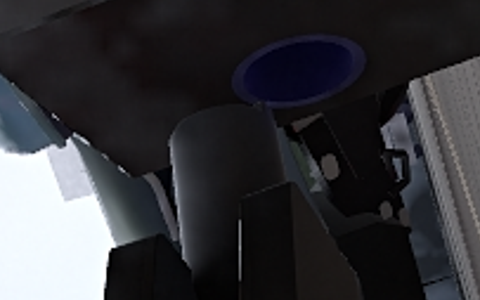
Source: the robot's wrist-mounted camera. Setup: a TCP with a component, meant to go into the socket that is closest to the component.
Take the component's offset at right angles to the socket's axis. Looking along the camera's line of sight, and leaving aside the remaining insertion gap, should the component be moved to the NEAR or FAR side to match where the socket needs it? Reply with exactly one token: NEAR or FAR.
FAR
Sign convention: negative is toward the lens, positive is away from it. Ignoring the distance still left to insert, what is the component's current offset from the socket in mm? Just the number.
-4.1
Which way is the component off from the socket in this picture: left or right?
left
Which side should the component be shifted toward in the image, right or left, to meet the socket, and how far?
Right, 11.8 mm
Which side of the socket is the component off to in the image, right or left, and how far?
Left, 11.8 mm
